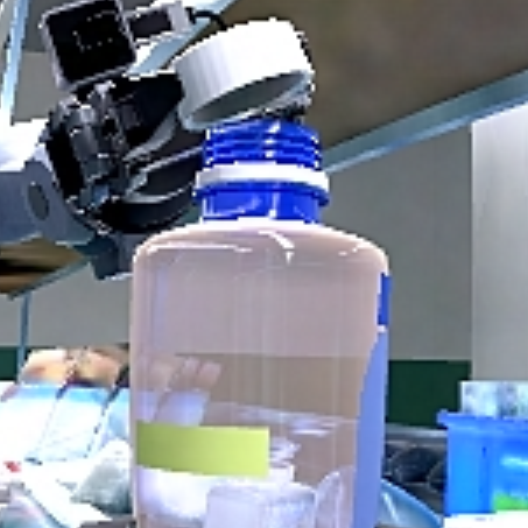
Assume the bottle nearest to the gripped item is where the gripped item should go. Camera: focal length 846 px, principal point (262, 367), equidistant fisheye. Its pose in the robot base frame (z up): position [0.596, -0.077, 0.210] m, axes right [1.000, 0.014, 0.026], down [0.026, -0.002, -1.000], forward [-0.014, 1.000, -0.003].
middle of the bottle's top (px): (262, 135)
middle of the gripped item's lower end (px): (248, 101)
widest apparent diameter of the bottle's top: 113 px
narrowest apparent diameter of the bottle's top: 30 px
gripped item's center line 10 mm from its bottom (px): (234, 68)
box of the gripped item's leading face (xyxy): [183, 70, 313, 130]
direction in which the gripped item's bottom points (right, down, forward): [0.38, 0.92, 0.07]
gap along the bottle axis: 8 mm
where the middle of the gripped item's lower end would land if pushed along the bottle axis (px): (247, 130)
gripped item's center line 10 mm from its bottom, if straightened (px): (249, 66)
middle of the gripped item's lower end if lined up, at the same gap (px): (263, 106)

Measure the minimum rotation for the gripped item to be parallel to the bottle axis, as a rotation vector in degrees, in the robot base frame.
[-4, 24, 0]

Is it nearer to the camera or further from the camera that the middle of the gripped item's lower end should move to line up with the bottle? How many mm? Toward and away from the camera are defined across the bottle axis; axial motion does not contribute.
Can't tell exactly from this view: somewhere between 1 mm nearer and 14 mm further. A closer look or another angle would help.

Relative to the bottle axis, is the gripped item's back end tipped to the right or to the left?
left

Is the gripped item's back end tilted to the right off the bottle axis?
no

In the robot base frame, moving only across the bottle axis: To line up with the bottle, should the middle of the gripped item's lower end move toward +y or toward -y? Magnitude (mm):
Unclear from this view: probably between 6 mm -y and 10 mm +y. A closer look or another angle would help.

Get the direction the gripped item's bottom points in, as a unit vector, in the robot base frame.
[0.40, 0.07, -0.91]

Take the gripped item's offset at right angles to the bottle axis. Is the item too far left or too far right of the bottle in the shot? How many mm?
Left, 4 mm

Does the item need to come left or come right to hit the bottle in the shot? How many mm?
Right, 4 mm

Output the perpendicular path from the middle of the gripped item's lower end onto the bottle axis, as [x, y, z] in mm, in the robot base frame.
[3.8, 4.4, 0.0]

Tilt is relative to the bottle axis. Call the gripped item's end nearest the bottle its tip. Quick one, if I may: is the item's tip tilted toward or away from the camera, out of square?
Away
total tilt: 23.9°
